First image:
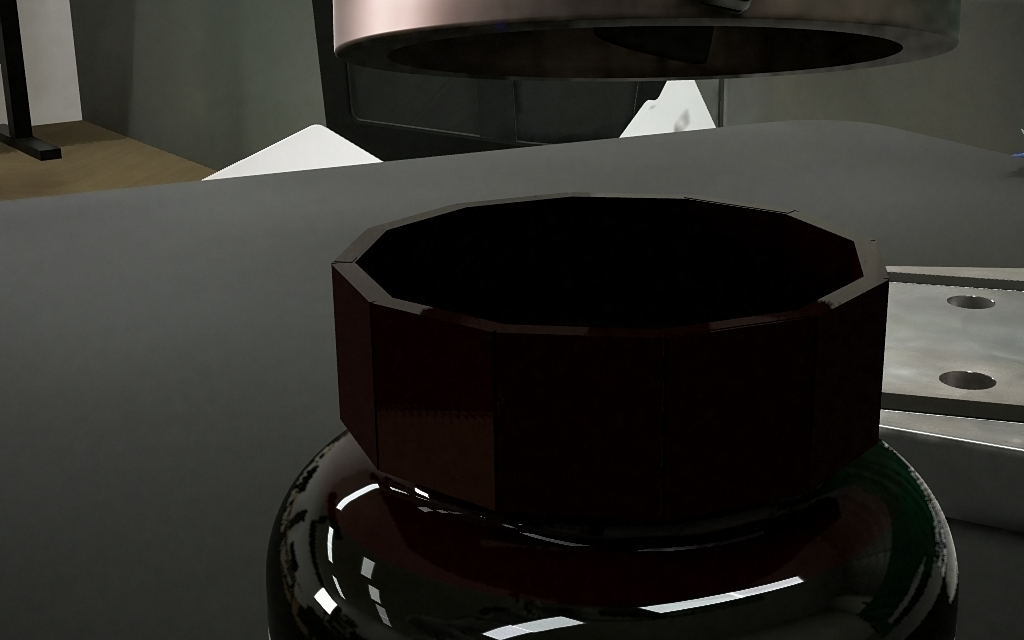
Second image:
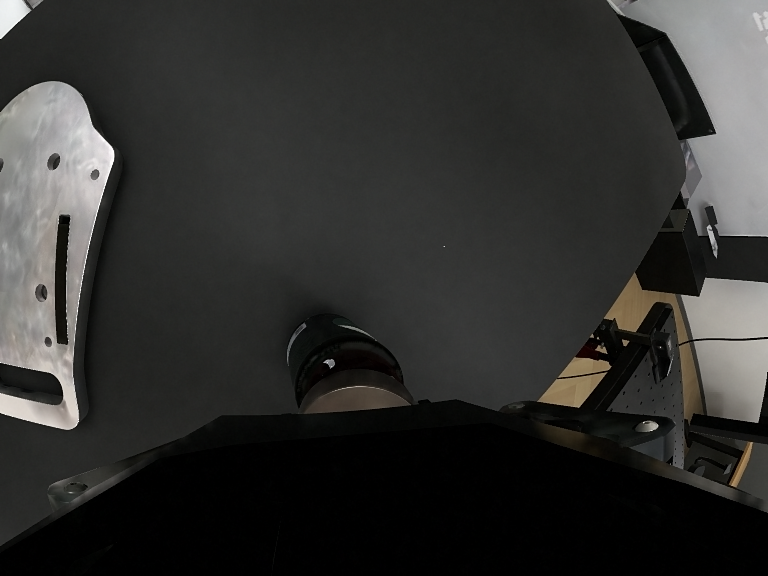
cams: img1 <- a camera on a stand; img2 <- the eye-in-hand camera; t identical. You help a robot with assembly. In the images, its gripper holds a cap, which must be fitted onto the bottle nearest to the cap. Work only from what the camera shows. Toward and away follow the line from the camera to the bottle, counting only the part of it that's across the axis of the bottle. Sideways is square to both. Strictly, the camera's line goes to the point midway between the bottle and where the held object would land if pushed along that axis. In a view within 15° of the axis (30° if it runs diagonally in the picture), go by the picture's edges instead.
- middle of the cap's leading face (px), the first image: (640, 56)
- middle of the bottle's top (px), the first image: (608, 250)
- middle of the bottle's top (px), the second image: (364, 410)
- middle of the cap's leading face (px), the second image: (358, 424)
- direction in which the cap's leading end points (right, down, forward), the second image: [-0.11, -0.13, 0.99]
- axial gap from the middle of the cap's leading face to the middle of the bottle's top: 16.0 mm
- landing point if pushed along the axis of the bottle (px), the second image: (350, 409)
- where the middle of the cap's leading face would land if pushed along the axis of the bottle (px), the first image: (638, 230)

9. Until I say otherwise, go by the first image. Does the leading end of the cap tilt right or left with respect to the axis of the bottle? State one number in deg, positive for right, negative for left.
+1

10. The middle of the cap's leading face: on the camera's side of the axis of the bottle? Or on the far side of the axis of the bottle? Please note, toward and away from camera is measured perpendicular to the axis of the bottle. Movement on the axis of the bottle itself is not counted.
far side

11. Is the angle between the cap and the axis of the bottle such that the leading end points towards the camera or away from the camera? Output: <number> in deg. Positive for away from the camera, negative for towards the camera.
-13

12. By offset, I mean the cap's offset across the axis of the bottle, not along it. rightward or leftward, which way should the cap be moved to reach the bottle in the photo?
leftward

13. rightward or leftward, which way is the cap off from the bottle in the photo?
rightward

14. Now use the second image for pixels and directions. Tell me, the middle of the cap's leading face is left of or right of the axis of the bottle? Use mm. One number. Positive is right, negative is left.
-6.0

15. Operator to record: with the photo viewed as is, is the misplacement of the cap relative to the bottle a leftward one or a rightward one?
Leftward
